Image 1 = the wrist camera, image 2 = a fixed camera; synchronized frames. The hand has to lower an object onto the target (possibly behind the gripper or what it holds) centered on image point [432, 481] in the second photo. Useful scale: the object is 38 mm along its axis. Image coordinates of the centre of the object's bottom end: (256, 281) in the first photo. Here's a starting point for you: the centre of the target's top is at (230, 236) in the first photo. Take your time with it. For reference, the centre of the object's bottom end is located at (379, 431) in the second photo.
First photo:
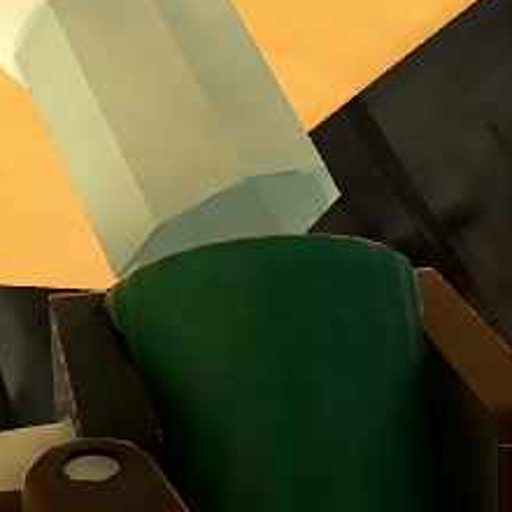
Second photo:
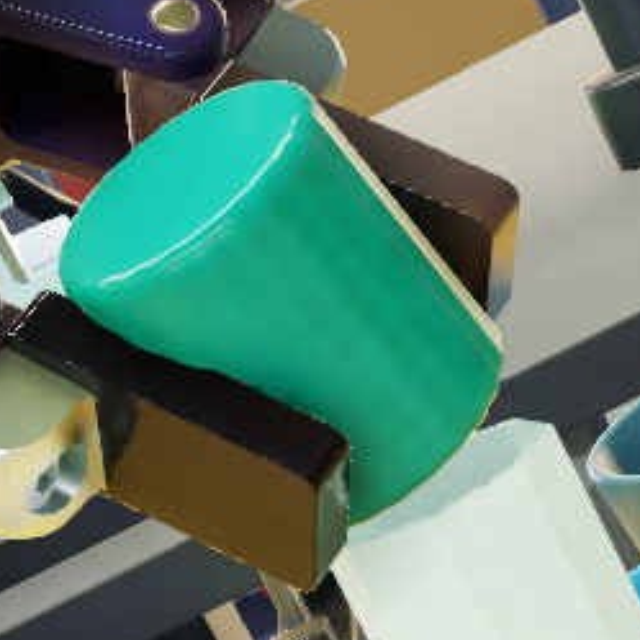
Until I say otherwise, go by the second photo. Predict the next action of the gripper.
Swing the object's tail end 10 deg to the right and 16 deg away from the viewer, pivoting on its leading end. Move the object 2.7 mm to the right and 2.1 mm toward the viewer. Then slide it straight on.
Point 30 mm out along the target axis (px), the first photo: (356, 477)
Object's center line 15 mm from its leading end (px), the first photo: (275, 416)
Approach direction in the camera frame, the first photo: [-0.37, -0.77, 0.52]
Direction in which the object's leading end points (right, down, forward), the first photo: [-0.06, -0.88, 0.48]
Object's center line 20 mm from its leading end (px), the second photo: (276, 303)
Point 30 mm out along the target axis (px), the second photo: (310, 241)
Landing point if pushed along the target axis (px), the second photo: (409, 488)
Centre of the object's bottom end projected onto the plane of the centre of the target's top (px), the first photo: (227, 225)
